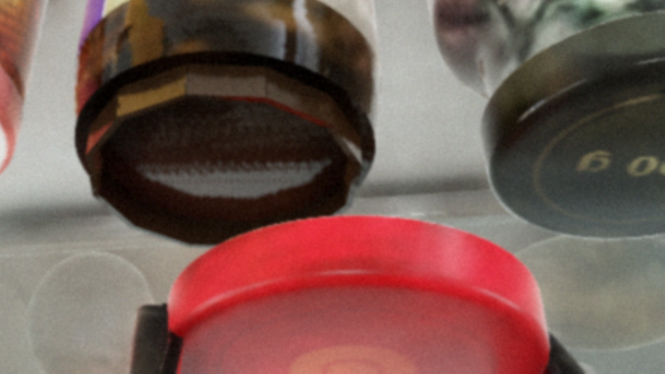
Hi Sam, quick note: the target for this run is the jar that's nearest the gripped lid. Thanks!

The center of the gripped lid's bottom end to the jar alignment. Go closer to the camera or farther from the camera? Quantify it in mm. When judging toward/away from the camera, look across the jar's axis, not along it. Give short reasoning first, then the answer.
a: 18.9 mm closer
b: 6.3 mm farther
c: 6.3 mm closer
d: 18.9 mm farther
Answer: Leading end at (348, 312), jar at (221, 181)
Gap along the axis ≈ 32.4 mm
Pushed straight on, it lands at (338, 163)
Its miss has a component of 17.6 px closer to the camera
Scale that way ≈ 2.81 px/mm
Offset = 17.6 / 2.81 = 6.3 mm
So: b
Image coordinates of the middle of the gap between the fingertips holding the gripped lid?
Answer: (331, 355)
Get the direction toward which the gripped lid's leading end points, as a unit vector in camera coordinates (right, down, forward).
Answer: [0.06, -0.77, 0.64]
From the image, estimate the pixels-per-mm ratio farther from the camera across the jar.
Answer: 2.7
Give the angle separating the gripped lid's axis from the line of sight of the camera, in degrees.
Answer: 63 degrees
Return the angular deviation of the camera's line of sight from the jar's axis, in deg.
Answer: 56 degrees
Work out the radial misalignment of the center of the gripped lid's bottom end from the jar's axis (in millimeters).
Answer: 24.6 mm
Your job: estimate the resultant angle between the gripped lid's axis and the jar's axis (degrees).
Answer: 1 degree
